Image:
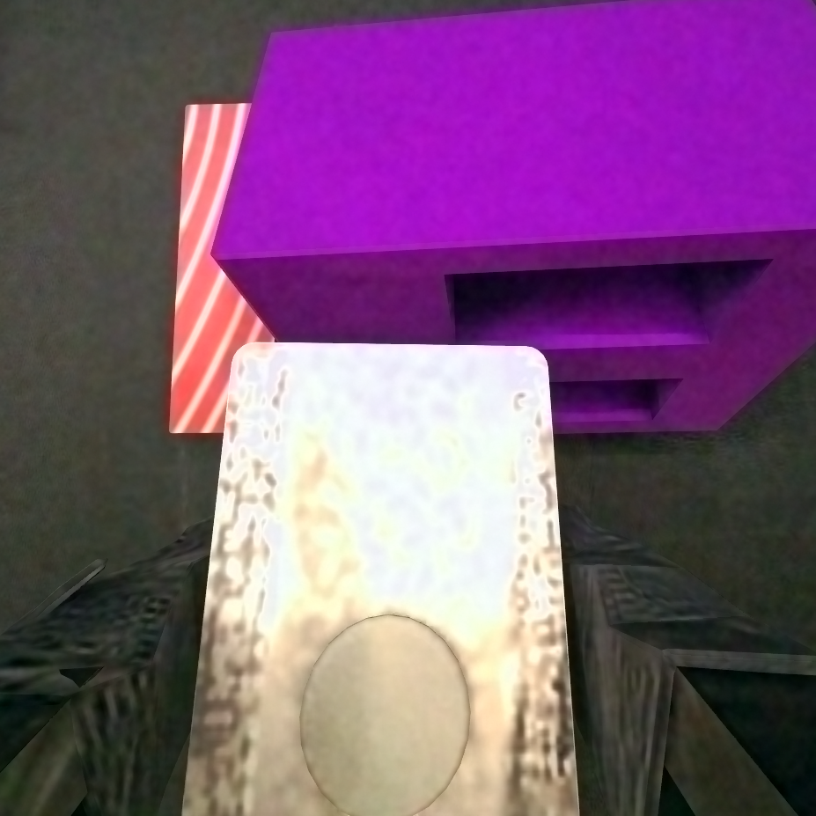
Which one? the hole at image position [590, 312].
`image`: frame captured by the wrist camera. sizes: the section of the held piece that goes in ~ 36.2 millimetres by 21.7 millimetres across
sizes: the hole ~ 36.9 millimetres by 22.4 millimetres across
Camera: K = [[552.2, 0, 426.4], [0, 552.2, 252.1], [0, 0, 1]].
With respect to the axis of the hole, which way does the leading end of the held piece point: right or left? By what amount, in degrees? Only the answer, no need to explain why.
Right, 2 degrees

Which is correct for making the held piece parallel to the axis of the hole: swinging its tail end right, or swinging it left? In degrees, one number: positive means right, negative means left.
2

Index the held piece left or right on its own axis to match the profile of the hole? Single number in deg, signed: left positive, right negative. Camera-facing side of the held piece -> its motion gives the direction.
10

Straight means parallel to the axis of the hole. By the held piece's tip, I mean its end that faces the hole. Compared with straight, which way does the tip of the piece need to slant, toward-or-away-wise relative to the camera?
Away from the camera

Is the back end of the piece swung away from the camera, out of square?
Yes

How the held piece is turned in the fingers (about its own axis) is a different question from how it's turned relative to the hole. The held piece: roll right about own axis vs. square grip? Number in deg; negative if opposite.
1

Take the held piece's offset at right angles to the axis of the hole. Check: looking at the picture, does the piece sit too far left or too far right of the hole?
Too far left

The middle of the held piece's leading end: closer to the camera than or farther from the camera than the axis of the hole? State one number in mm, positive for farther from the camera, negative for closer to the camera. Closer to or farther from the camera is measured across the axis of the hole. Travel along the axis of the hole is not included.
1.7

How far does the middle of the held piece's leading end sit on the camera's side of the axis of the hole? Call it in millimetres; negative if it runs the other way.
-1.7

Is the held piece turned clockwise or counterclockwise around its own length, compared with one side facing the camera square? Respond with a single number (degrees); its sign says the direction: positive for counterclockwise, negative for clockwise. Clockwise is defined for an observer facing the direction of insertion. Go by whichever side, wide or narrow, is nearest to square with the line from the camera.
0
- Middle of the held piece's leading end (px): (392,357)
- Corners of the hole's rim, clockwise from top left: (443,274), (773,258), (709,343), (455,352)
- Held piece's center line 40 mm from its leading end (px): (383,721)
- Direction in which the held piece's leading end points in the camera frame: [0.01, -0.95, 0.33]
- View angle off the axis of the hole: 63 degrees
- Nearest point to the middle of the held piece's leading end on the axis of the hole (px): (596,343)
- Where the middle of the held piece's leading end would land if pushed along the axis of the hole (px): (394,327)
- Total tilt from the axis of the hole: 15 degrees
